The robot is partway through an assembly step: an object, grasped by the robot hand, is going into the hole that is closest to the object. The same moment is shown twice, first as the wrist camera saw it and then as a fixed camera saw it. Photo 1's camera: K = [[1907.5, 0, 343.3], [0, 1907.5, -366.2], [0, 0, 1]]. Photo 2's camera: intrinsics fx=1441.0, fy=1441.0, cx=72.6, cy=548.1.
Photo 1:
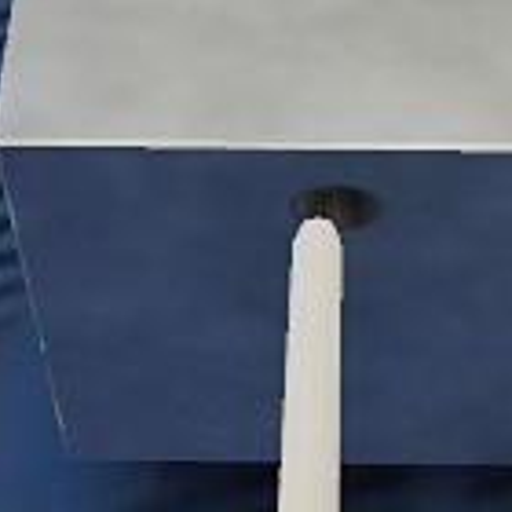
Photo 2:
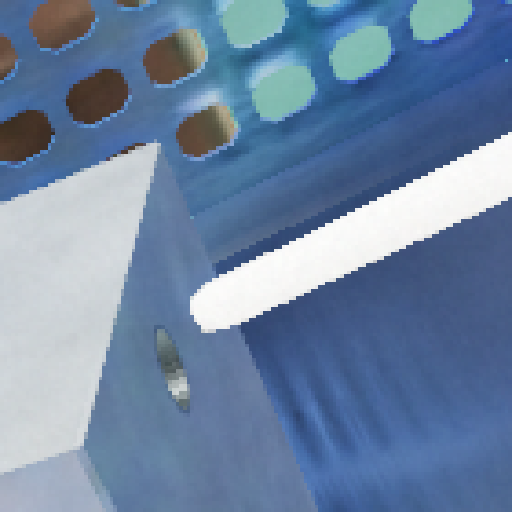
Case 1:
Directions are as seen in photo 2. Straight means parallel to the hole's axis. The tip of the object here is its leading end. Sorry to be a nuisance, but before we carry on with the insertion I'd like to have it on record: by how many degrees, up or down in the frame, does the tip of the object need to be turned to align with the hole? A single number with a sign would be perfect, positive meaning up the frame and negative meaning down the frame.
+6°

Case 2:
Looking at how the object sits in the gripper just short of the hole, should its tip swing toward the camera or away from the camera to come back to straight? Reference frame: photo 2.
Its tip should swing 3° toward the camera.

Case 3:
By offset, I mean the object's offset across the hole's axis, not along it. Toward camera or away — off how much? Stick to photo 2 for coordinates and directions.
4 mm toward the camera.

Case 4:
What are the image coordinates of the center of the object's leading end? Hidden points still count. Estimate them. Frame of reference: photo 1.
(317, 228)

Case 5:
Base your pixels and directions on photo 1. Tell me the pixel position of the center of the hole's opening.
(337, 208)

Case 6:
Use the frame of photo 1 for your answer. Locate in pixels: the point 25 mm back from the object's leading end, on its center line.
(309, 478)

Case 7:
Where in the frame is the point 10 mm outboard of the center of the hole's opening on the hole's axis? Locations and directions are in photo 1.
(335, 303)

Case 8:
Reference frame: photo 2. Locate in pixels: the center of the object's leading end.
(198, 315)

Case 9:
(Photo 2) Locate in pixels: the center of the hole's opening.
(172, 369)

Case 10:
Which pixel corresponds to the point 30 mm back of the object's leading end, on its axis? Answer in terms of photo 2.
(500, 170)

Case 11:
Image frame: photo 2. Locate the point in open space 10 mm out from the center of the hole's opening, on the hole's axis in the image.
(267, 336)

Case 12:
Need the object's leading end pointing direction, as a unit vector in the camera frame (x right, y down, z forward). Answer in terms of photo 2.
[-0.84, 0.36, 0.40]

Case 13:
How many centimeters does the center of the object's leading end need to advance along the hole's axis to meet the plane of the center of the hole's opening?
0.5 cm

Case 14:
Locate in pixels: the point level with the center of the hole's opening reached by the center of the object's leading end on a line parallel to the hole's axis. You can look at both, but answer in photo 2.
(150, 332)

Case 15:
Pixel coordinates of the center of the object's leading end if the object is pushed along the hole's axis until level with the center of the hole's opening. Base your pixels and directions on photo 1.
(318, 180)

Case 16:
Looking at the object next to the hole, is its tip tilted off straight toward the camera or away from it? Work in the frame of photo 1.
Its tip is tilted off away from the camera.

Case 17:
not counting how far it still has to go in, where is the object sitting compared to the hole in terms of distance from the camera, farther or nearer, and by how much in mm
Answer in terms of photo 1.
nearer, 5 mm

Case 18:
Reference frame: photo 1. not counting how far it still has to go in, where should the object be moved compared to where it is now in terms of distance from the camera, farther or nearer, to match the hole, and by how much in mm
farther, 5 mm
